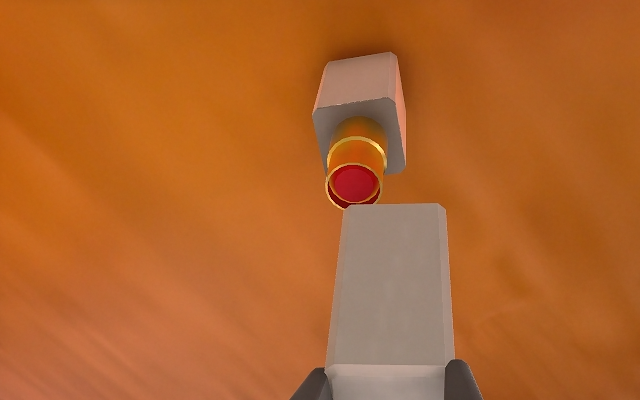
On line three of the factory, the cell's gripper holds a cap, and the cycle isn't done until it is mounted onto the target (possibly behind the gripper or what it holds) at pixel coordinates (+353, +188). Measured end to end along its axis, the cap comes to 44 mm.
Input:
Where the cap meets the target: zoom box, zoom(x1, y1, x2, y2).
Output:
zoom(230, 100, 530, 400)
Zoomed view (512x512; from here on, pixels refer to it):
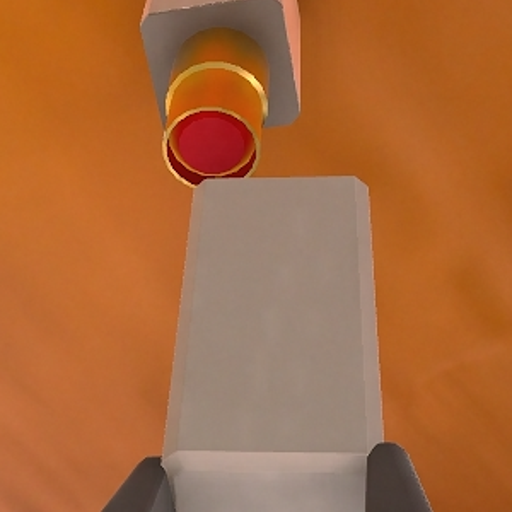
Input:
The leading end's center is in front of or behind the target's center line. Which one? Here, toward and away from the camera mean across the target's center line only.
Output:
Behind
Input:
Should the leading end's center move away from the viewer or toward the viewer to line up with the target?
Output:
Toward
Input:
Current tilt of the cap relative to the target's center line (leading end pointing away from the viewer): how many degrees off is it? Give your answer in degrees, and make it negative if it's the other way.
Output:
-6
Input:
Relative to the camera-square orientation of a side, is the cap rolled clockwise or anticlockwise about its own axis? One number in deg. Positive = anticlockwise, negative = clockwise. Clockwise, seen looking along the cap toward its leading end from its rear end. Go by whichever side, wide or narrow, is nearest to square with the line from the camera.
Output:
3
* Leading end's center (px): (282, 243)
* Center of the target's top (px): (211, 150)
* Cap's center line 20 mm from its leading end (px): (279, 358)
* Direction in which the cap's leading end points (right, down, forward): [0.10, -0.61, 0.79]
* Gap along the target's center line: 12.7 mm
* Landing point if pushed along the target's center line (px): (283, 190)
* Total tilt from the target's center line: 6°
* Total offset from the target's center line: 11.6 mm
